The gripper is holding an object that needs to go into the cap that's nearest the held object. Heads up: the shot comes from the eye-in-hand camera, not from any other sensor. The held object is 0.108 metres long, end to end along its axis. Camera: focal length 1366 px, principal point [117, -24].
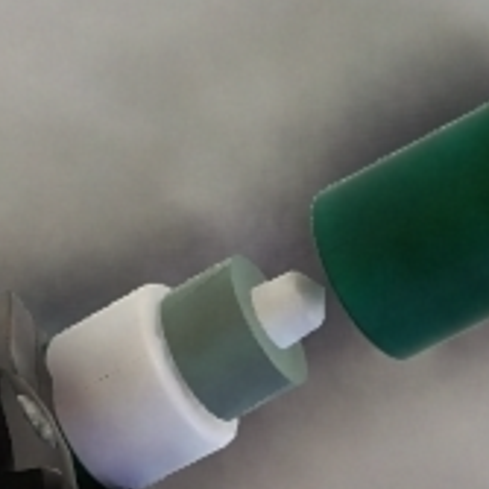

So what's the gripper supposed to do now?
Swing the object's back end 7.2° away from the camera, pivoting on its leading end. Move the object 2 mm away from the camera. Then guide it straight in.

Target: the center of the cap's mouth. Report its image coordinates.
[361, 275]

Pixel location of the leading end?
[324, 287]

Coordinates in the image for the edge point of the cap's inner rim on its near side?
[334, 289]

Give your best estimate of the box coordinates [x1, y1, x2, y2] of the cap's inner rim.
[312, 199, 409, 355]

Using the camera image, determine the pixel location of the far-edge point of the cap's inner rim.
[386, 262]

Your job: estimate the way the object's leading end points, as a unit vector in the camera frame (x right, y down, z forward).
[0.81, -0.52, -0.26]

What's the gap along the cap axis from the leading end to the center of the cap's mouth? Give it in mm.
3 mm

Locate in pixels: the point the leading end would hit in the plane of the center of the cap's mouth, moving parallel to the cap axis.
[352, 273]

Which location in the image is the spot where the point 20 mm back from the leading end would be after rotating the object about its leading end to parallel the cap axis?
[169, 367]

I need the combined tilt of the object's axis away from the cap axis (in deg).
7.3°
